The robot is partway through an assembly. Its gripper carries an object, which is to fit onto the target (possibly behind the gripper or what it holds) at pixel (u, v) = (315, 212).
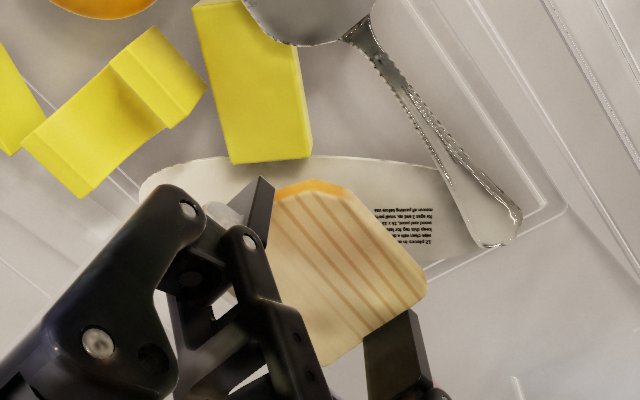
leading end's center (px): (316, 267)
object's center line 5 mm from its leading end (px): (315, 276)
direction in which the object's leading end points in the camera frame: [0.07, -0.53, 0.85]
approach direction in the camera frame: [0.09, -0.53, 0.84]
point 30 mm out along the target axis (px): (308, 256)
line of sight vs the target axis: 34°
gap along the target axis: 40.1 mm
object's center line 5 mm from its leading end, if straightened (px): (315, 276)
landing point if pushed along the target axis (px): (325, 207)

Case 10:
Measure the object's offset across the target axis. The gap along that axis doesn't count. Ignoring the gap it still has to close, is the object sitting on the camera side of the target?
Yes

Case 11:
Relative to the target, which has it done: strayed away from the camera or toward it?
toward

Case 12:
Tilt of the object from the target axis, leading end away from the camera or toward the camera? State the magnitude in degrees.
0°

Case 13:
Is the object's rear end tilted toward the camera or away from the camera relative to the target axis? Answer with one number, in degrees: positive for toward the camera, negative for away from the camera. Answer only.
0
